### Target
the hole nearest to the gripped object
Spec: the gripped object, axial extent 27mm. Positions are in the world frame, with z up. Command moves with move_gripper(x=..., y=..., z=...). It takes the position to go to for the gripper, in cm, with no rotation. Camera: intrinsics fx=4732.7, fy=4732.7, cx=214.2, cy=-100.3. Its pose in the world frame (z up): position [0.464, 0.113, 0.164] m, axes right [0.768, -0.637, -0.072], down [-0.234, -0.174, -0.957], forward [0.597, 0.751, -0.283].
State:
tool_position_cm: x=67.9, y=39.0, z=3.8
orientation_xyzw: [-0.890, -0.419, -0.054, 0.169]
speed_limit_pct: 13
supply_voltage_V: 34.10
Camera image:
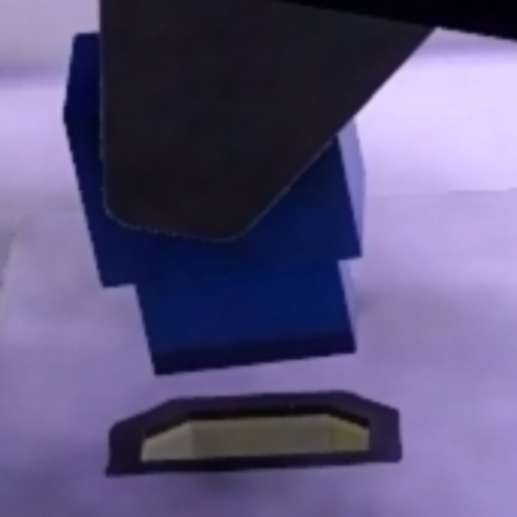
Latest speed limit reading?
13%
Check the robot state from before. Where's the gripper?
x=67.9, y=39.0, z=3.8
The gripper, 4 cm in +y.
move_gripper(x=67.9, y=43.0, z=3.8)
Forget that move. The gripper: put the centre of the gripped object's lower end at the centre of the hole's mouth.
move_gripper(x=67.8, y=39.0, z=3.0)
